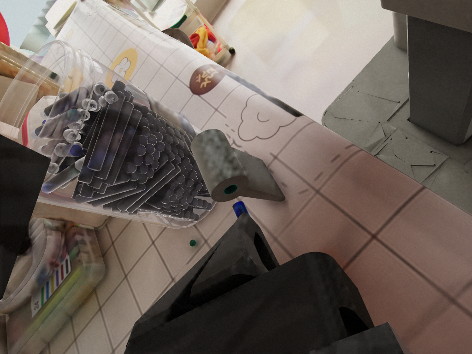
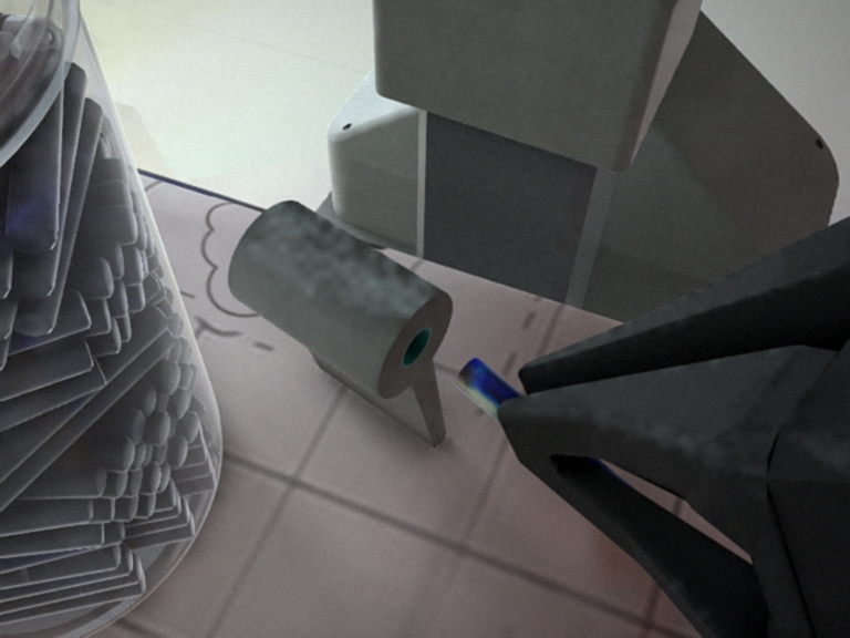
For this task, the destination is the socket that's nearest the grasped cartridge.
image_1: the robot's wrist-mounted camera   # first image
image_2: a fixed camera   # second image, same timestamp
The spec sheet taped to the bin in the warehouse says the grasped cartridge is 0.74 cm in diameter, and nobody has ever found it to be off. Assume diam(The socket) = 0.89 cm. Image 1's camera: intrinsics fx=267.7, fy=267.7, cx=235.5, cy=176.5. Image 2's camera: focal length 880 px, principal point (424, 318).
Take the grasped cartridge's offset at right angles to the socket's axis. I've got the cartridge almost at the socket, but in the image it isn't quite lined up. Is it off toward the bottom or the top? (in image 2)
top

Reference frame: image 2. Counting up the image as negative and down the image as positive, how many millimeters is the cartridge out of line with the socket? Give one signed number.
-1 mm

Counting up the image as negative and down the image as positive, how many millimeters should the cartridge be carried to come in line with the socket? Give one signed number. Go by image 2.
+1 mm

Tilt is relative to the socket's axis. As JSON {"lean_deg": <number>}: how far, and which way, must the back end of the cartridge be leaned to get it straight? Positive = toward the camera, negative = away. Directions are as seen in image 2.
{"lean_deg": 5}

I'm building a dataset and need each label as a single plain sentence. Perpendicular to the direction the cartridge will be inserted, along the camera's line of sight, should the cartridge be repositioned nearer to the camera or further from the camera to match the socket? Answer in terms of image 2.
It should be repositioned further from the camera.

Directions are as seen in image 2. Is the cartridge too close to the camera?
Yes.

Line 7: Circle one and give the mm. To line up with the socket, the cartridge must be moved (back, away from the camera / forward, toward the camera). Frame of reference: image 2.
Back, away from the camera, 1 mm

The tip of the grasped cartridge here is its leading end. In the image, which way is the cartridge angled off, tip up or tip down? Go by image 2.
Tip up
